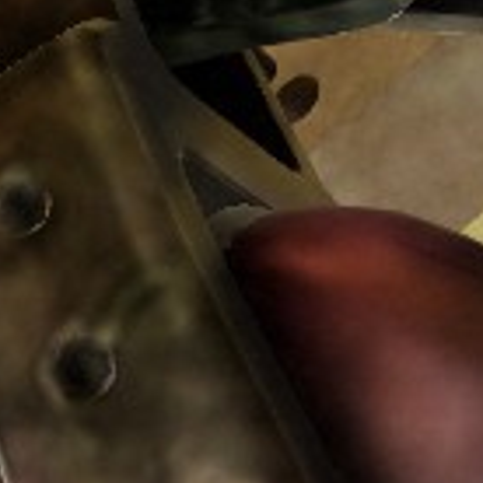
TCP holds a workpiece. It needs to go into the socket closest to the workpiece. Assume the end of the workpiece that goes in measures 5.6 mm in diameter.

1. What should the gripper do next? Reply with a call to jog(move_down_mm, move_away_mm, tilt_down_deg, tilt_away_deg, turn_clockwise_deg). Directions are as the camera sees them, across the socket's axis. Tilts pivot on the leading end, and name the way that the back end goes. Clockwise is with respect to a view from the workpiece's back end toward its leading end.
jog(-0.4, -1.8, 0, 16, 0)
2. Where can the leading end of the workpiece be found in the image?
(260, 74)
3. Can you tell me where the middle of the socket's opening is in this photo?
(294, 100)
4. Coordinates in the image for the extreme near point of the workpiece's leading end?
(272, 85)
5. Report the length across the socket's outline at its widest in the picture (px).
62
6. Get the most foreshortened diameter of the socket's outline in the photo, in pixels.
37
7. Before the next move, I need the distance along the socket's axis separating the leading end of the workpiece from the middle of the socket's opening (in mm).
6.0
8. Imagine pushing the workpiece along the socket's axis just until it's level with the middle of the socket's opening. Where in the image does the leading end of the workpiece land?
(286, 97)
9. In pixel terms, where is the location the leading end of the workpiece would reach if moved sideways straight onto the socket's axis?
(267, 77)
